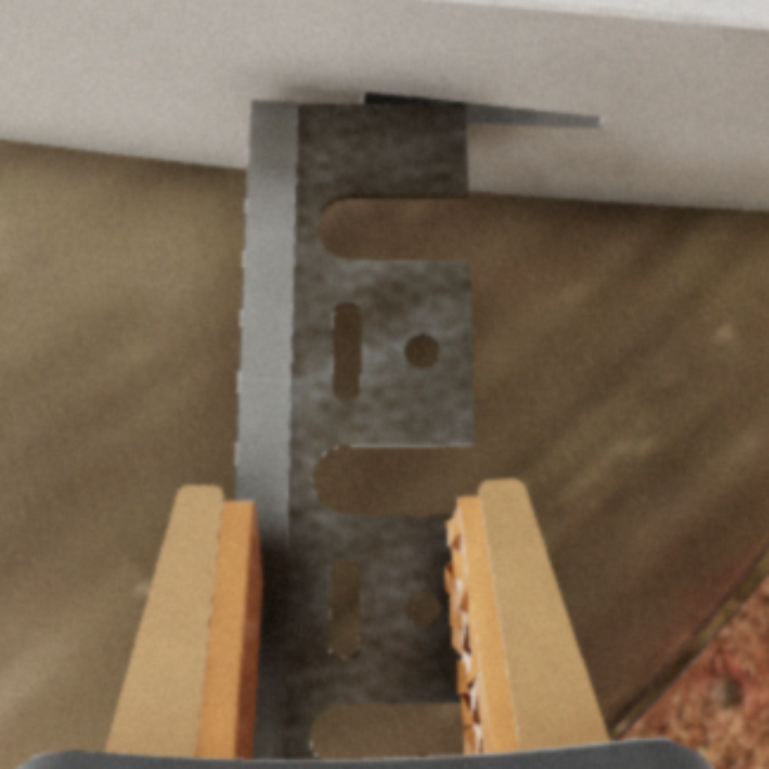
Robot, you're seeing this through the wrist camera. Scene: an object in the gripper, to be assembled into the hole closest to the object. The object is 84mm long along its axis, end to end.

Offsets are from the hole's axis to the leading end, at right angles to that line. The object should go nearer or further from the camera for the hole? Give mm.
Further, 6.0 mm.
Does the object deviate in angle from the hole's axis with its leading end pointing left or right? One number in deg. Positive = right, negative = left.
-5
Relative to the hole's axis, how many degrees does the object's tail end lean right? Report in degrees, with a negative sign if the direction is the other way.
5
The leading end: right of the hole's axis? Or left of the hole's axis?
Left
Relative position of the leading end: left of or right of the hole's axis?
Left
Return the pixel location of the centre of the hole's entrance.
[482, 114]
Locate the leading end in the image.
[357, 106]
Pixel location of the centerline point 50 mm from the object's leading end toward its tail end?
[354, 553]
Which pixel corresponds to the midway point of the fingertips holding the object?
[352, 539]
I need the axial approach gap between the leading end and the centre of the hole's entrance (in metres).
0.0026 m
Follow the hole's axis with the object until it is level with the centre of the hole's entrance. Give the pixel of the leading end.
[359, 85]
